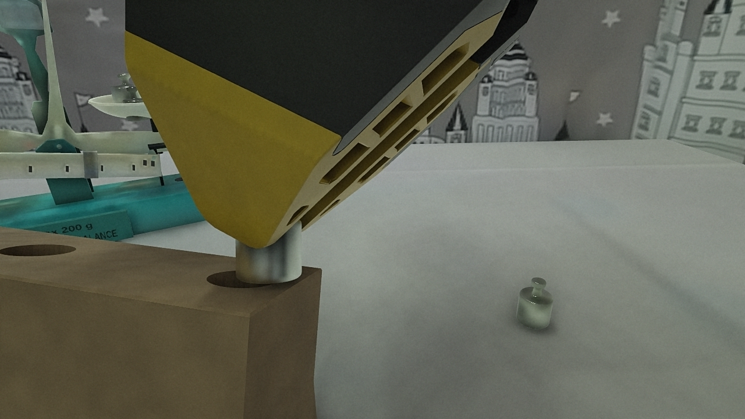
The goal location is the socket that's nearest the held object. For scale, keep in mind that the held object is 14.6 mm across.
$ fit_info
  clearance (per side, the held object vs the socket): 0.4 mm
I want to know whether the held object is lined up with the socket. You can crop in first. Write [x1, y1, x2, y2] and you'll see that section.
[150, 170, 370, 390]
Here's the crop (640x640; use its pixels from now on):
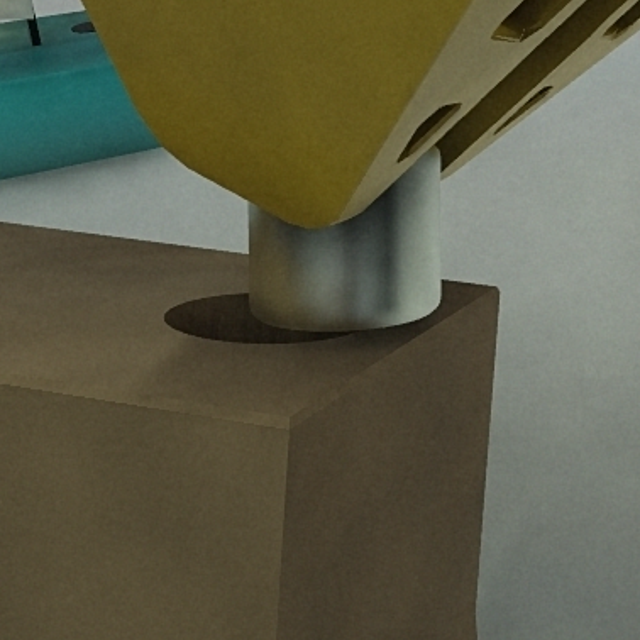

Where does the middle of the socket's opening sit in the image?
(269, 316)

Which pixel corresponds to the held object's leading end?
(347, 310)

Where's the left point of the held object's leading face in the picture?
(249, 315)

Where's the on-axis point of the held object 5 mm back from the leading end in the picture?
(346, 247)

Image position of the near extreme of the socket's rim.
(264, 343)

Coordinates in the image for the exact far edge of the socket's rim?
(273, 293)

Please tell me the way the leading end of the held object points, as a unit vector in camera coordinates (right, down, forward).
[-0.01, 1.00, 0.08]

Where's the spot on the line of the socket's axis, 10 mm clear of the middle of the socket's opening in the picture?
(277, 189)

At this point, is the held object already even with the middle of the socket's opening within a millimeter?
Yes

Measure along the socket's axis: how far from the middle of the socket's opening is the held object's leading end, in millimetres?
0.7 mm

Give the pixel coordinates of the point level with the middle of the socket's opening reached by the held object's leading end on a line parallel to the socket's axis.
(346, 319)

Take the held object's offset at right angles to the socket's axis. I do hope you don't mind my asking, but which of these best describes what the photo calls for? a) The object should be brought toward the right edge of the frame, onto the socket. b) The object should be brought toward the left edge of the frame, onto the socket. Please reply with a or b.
b

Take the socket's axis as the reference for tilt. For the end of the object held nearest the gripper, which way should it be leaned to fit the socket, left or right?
right

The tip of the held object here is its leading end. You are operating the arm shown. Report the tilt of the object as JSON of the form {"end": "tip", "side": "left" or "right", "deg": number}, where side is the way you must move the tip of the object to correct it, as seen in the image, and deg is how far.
{"end": "tip", "side": "left", "deg": 4}

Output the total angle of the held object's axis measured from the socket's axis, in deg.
4
